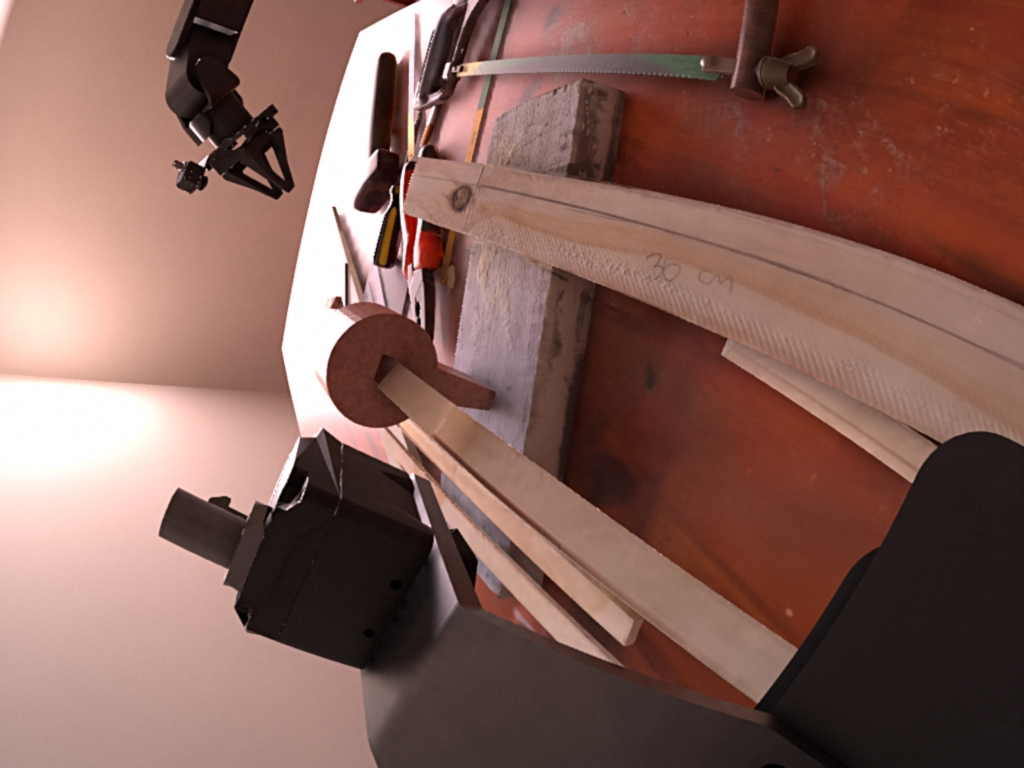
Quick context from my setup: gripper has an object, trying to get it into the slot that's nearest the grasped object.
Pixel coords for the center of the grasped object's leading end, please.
[390, 377]
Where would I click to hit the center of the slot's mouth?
[384, 372]
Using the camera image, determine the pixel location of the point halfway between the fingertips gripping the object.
[884, 749]
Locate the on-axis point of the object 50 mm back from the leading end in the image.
[438, 417]
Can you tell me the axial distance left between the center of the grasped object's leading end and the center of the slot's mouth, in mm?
0.6 mm
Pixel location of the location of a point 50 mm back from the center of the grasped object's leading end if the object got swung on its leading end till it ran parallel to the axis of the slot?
[427, 408]
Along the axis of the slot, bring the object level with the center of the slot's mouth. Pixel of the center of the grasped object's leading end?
[390, 376]
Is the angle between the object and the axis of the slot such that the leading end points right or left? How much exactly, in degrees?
Left, 6°
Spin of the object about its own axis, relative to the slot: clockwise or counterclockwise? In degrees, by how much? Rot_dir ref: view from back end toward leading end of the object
Clockwise, 28°
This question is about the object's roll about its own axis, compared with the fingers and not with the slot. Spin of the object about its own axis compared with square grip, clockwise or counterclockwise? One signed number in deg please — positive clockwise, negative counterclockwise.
19
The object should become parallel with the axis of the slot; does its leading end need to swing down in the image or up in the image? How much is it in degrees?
Down, 6°
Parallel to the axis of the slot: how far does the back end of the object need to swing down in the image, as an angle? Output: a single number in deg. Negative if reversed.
-6
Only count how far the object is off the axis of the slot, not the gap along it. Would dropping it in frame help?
No
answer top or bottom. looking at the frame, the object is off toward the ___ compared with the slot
bottom
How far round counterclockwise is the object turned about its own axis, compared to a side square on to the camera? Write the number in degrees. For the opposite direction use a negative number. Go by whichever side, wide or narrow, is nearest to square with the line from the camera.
-4
